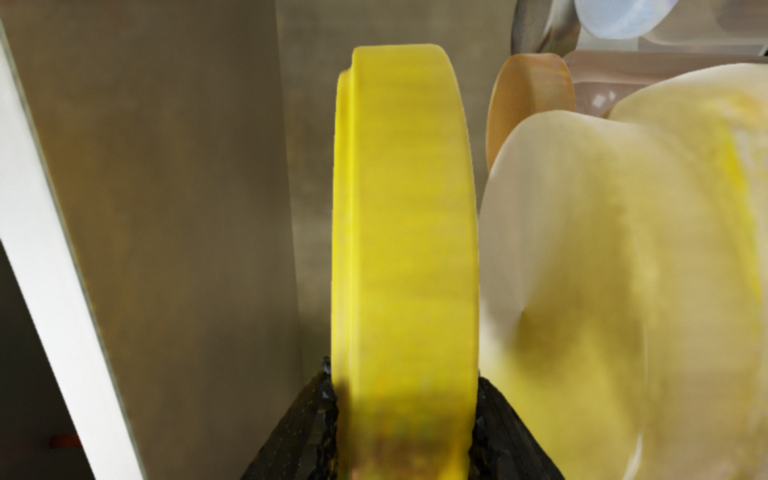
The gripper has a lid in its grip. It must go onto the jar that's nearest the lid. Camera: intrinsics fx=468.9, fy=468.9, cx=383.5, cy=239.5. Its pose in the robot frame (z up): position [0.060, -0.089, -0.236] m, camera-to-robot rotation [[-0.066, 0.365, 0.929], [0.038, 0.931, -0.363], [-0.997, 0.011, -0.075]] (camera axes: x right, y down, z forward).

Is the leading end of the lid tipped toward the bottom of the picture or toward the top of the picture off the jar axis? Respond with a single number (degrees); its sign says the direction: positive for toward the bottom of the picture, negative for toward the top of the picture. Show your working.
Leading end at (422, 282)
20 mm back along its center line: (347, 282)
If it were straight, that would be at (347, 283)
The difference has a component of 1.1 px toward the top of the picture
At about 3.78 px/mm, that's 1.1 / 3.78 = 0.3 mm
Its rear end leans asin(0.3 / 20) = 1° that way, so its leading end points toward the bottom of the picture
Answer: 1
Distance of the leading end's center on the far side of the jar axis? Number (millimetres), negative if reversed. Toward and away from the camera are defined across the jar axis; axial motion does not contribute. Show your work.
Leading end at (422, 282), jar at (518, 314)
Gap along the axis ≈ 28.0 mm
Pushed straight on, it lands at (523, 280)
Its miss has a component of 6.7 px to the near side
Scale that way ≈ 1.31 px/mm
Offset = 6.7 / 1.31 = 5.1 mm
Answer: -5.1
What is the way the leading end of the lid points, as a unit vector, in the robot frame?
[-0.01, 0.02, -1.00]
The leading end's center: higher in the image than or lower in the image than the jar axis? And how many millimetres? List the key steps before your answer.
Leading end at (422, 282), jar at (518, 314)
Gap along the axis ≈ 28.0 mm
Pushed straight on, it lands at (523, 280)
Its miss has a component of 33.5 px toward the top of the picture
Scale that way ≈ 3.64 px/mm
Offset = 33.5 / 3.64 = 9.2 mm
Answer: 9.2 mm higher
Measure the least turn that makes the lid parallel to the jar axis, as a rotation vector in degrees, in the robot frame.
[-1, 0, 0]
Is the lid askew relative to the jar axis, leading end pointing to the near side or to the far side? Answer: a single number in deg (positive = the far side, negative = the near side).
-1
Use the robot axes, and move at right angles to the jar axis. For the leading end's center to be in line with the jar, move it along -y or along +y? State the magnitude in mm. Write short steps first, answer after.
Move toward the bottom of the picture ≈ 9.2 mm, along [0.24, 0.97, 0.00]
Move to the far side ≈ 5.1 mm, along [0.97, -0.24, 0.00]
y: 9.2 × 0.97 + 5.1 × -0.24 = 7.7 mm
Answer: 7.7 mm +y
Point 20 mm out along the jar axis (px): (448, 315)
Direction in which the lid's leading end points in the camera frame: [1.00, 0.00, 0.06]
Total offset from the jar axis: 10.5 mm
